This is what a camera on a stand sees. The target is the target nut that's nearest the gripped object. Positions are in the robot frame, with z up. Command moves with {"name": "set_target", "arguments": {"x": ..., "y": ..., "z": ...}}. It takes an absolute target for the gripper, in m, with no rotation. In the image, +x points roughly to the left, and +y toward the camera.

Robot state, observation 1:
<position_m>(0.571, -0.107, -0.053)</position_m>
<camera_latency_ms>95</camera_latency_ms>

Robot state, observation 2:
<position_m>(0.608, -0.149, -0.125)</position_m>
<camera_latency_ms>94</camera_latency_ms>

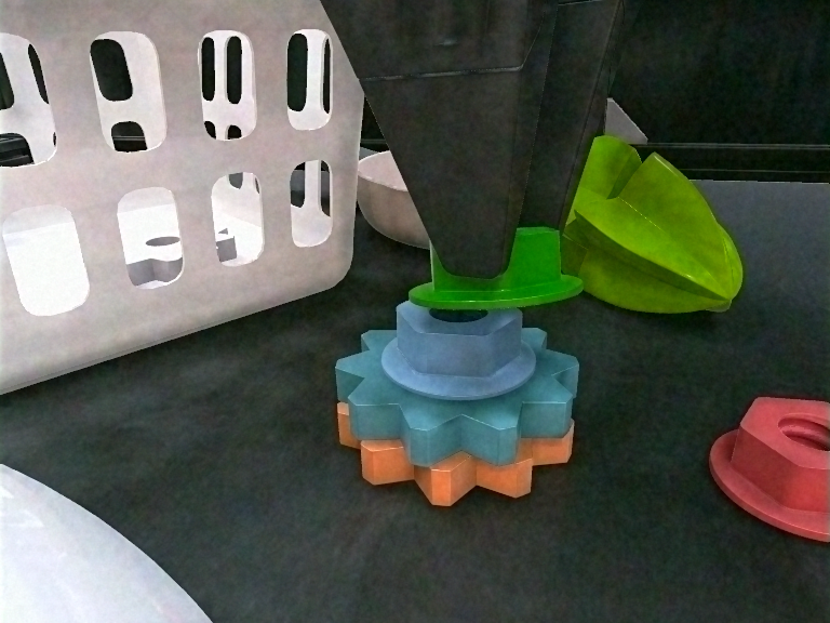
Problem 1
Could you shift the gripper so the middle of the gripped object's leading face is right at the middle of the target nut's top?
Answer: {"name": "set_target", "arguments": {"x": 0.615, "y": -0.155, "z": -0.131}}
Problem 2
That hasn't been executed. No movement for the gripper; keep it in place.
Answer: {"name": "set_target", "arguments": {"x": 0.608, "y": -0.149, "z": -0.125}}
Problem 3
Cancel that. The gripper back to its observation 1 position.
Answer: {"name": "set_target", "arguments": {"x": 0.571, "y": -0.107, "z": -0.053}}
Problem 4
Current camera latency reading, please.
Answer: 94 ms
